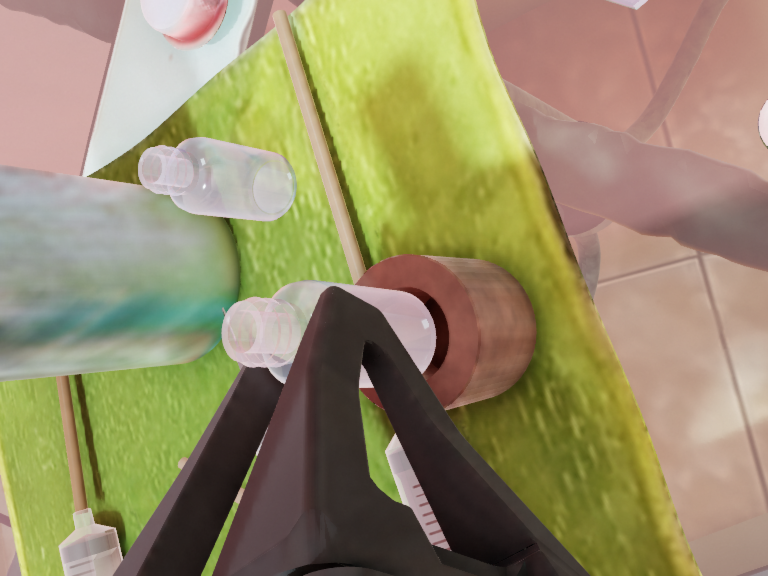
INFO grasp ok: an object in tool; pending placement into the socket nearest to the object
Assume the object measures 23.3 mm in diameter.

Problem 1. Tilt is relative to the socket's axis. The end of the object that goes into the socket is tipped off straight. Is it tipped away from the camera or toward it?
toward
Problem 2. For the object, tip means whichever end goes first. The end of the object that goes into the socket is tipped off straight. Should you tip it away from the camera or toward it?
away
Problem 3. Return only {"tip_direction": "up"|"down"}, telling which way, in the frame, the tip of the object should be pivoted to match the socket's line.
{"tip_direction": "up"}
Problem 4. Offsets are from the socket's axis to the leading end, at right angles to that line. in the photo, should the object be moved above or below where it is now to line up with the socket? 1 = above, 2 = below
1
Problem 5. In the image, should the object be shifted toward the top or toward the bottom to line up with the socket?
Toward the top
